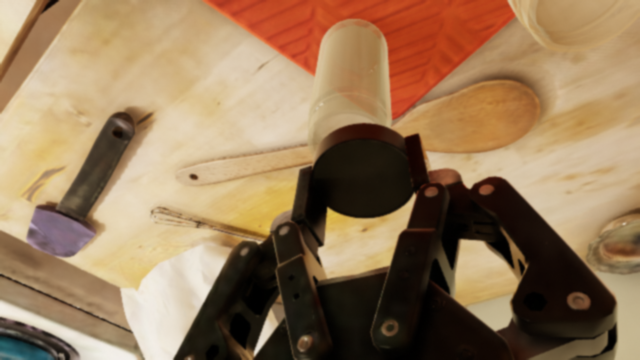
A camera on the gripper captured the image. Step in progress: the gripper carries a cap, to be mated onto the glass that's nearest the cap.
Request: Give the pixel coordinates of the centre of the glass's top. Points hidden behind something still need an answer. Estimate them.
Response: (348, 143)

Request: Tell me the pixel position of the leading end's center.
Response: (363, 165)

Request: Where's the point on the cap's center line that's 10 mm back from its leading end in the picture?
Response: (363, 179)

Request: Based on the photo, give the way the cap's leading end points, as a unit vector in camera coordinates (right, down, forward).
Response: [0.09, -0.66, 0.75]

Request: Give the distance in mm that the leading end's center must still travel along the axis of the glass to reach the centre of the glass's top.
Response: 21.4 mm

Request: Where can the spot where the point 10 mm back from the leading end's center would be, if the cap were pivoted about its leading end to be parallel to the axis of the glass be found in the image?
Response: (363, 180)

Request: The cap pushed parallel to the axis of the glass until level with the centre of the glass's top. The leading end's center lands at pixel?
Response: (364, 138)

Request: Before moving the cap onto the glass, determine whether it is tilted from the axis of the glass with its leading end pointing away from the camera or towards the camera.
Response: away

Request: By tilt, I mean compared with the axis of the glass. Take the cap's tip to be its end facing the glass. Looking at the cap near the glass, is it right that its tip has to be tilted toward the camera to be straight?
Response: Yes

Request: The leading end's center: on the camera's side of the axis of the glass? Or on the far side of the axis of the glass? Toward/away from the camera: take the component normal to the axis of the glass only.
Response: camera's side
